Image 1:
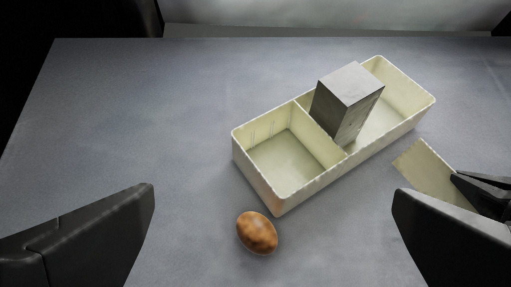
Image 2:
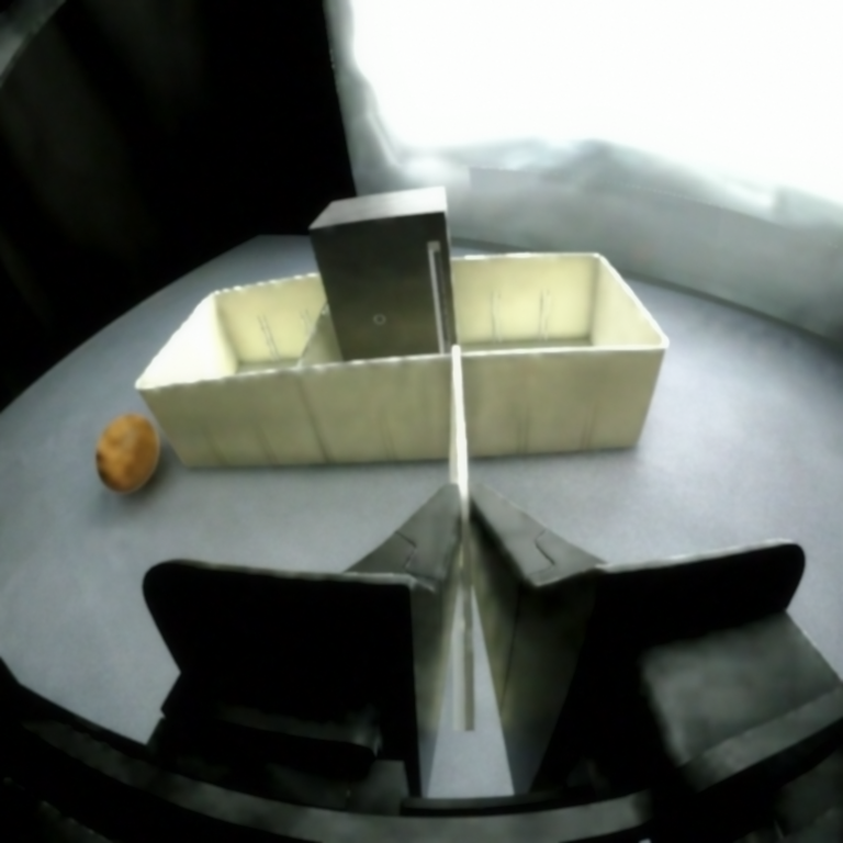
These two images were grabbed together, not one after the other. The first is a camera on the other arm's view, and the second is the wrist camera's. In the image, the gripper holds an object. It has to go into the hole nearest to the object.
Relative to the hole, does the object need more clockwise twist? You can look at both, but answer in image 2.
No.

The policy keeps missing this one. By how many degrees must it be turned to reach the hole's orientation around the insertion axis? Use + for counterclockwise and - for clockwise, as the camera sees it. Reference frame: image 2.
5°

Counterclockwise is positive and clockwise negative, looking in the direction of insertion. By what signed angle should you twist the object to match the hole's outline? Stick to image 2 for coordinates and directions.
+5°

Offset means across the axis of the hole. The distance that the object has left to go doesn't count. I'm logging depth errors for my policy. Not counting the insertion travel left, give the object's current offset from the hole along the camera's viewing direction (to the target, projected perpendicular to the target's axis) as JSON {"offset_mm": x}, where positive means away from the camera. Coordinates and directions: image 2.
{"offset_mm": 6.8}

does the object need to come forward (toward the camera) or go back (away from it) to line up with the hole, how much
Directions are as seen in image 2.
forward, 6.8 mm

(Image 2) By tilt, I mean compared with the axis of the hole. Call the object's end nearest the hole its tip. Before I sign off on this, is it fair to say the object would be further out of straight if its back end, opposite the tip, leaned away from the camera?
Yes

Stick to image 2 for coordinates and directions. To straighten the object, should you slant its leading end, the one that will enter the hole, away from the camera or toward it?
away

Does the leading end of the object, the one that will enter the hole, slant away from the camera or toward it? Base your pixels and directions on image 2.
toward

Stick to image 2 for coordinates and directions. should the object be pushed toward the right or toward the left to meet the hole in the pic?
toward the left

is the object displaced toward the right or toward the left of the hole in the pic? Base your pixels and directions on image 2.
toward the right

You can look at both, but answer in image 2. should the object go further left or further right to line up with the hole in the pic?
further left
